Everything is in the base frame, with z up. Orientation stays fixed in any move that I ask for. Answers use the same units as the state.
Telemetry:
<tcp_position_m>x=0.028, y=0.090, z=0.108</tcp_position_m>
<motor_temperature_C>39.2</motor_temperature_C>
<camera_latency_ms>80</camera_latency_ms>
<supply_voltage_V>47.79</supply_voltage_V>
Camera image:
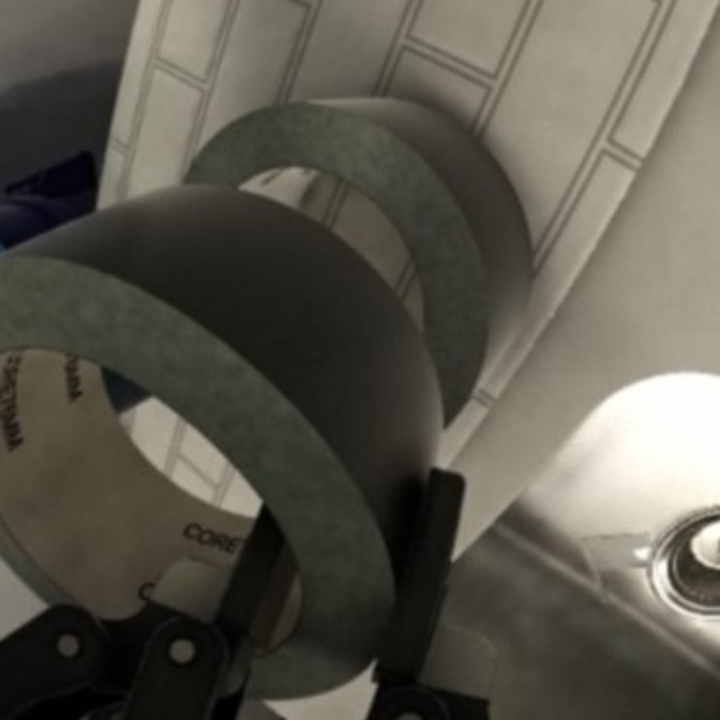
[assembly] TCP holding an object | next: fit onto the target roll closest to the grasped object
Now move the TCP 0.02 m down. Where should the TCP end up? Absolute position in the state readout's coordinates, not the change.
x=0.028, y=0.090, z=0.088
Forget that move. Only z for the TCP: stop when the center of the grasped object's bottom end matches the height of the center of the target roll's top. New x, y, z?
x=0.028, y=0.090, z=0.067
